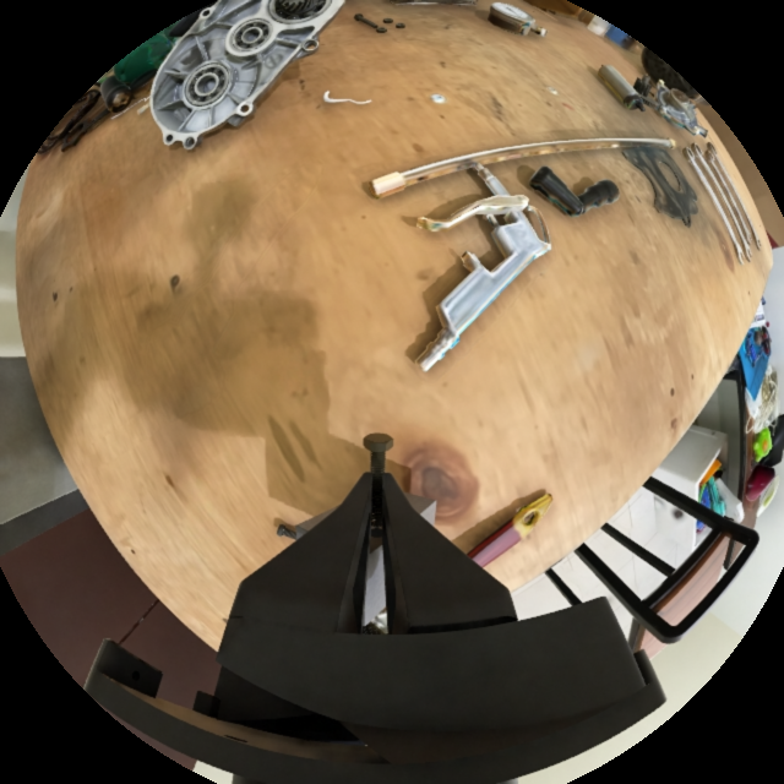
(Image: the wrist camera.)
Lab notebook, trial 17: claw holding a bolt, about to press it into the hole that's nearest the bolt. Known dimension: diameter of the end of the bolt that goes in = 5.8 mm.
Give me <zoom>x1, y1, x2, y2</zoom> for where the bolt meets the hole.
<zoom>320, 440, 450, 570</zoom>
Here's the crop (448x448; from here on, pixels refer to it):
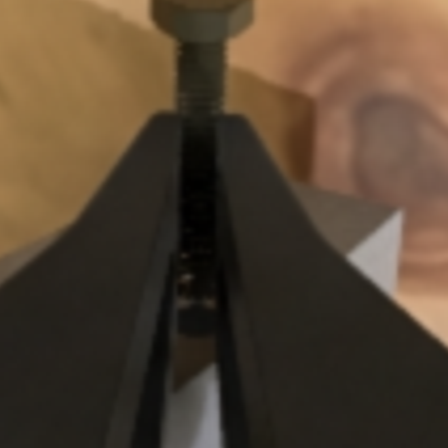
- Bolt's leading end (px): (196, 291)
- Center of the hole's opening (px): (197, 321)
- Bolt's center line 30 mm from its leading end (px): (200, 82)
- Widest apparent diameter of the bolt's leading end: 47 px
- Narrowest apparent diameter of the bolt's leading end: 28 px
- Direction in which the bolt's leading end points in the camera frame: [-0.04, 0.97, 0.22]
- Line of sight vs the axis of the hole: 58°
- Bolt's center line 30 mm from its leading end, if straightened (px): (203, 67)

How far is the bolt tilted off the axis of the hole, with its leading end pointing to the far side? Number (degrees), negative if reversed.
9

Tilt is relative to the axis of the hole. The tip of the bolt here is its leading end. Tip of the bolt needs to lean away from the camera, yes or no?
No

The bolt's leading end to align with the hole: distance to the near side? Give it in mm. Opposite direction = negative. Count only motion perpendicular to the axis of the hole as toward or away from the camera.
1.6

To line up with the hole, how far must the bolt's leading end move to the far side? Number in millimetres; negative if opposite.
-1.6

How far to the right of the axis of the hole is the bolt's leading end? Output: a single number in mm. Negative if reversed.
-0.2

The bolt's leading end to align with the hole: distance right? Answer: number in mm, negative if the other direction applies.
0.2
